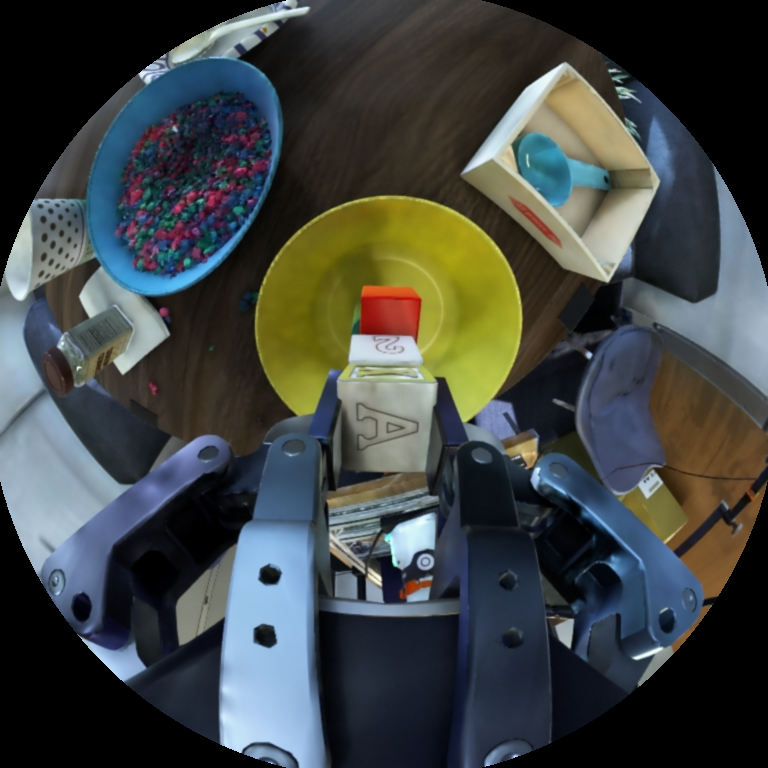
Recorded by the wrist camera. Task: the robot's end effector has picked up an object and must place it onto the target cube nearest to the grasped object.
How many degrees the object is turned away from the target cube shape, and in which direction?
2° counterclockwise
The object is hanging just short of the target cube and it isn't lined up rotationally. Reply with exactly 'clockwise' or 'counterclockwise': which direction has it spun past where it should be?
counterclockwise
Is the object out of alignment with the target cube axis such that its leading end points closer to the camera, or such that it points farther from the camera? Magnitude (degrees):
17° farther
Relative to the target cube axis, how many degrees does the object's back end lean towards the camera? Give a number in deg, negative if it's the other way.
17
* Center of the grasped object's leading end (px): [385, 401]
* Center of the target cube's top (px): [384, 392]
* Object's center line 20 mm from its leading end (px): [386, 419]
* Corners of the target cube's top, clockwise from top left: [347, 359], [424, 361], [416, 419], [348, 419]
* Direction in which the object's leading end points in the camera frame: [-0.01, -0.24, 0.97]
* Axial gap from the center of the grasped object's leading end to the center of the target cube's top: 6.2 mm
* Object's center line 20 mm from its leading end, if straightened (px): [389, 434]
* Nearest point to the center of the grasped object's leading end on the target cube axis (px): [385, 400]
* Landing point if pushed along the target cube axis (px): [384, 393]
